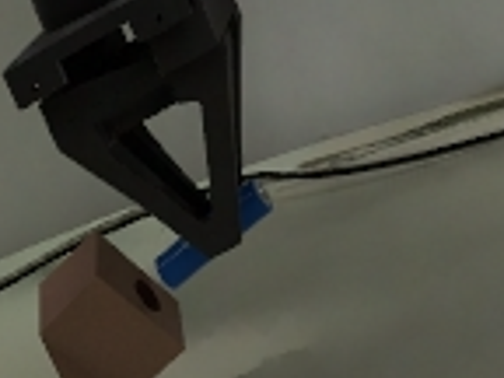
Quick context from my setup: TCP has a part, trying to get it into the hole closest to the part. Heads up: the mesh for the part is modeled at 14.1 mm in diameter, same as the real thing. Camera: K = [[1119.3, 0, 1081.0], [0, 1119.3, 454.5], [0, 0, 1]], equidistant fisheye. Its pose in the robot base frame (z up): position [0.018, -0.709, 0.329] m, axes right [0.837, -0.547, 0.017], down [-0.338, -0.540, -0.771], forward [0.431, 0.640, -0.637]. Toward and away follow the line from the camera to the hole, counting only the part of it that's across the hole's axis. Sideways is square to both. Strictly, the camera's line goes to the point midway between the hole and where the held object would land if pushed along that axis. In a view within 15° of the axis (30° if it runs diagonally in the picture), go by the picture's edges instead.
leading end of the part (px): (165,275)
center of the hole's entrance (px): (147,295)
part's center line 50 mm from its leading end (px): (264,192)
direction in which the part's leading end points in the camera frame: [-0.80, 0.55, -0.22]
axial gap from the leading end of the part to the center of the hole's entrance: 12.5 mm
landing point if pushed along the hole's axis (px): (142,296)
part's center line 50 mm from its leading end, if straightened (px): (262,189)
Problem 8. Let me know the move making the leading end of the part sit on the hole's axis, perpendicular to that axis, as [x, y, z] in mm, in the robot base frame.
[0.7, 4.0, -1.9]
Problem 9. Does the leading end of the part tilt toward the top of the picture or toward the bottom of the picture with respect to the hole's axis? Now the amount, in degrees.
up, 2°
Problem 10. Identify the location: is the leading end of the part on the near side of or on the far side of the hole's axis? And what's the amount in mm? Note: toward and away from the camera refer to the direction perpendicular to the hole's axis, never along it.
Unclear from this view: somewhere between 7.0 mm to the near side and 8.0 mm to the far side. A closer look or another angle would help.
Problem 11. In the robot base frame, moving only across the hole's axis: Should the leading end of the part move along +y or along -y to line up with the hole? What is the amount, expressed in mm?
Hard to tell from this view: somewhere between 1.0 mm +y and 14.0 mm +y. A closer look or another angle would help.
